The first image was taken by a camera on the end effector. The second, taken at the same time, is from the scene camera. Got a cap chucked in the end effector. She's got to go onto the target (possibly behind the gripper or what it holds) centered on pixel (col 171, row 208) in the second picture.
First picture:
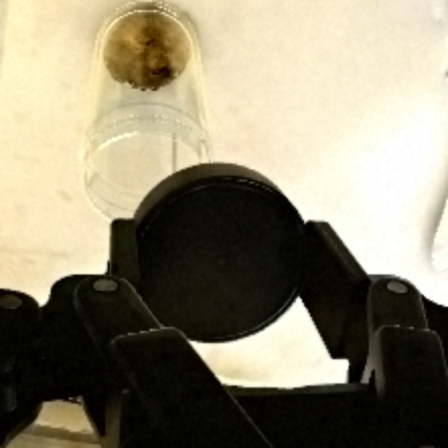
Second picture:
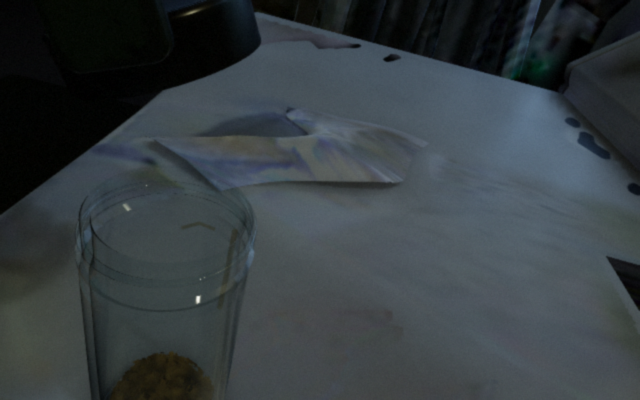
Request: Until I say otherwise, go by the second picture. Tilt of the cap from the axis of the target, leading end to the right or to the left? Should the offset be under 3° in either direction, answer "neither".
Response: Right
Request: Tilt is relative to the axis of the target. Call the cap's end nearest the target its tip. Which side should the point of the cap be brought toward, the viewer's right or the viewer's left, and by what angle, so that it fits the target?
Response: The viewer's left, 21°
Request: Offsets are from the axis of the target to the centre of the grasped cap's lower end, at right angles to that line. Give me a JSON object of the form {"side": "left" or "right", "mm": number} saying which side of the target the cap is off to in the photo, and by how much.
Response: {"side": "left", "mm": 2}
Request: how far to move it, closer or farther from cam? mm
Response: closer, 21 mm
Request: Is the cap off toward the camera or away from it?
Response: away
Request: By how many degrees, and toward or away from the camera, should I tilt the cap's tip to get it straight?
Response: 8 degrees, away from the camera.
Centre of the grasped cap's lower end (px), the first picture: x=213, y=245
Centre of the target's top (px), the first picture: x=145, y=184
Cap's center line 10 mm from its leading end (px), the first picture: x=219, y=259
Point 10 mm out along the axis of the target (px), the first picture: x=145, y=204
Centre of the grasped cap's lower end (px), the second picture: x=168, y=62
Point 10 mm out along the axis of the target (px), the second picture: x=172, y=177
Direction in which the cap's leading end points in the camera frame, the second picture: [0.18, 0.81, 0.55]
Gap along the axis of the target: 32 mm
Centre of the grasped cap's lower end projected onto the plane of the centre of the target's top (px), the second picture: x=166, y=165
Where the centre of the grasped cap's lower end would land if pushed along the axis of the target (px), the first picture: x=208, y=175
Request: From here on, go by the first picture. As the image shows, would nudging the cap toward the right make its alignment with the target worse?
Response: Yes
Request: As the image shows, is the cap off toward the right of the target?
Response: Yes
